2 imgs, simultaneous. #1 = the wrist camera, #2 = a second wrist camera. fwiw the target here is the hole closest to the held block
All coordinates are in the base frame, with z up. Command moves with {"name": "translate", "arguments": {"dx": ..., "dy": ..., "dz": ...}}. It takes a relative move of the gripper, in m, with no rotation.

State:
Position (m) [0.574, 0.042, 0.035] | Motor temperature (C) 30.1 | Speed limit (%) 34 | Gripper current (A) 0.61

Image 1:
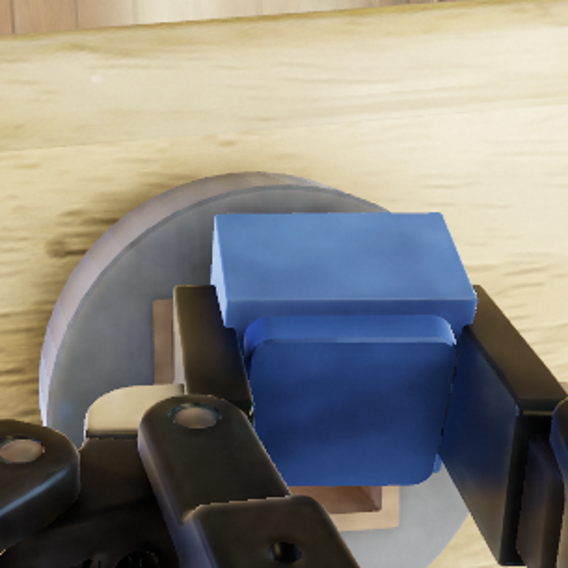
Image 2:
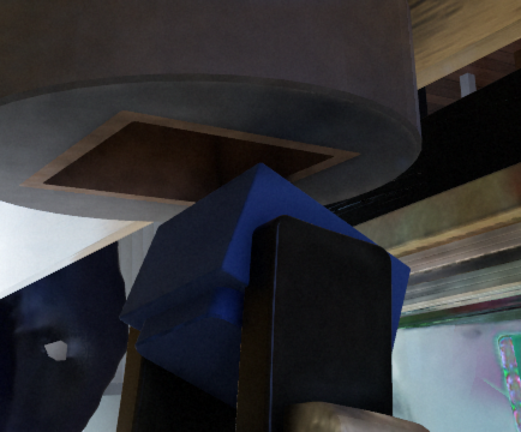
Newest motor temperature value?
30.1 C
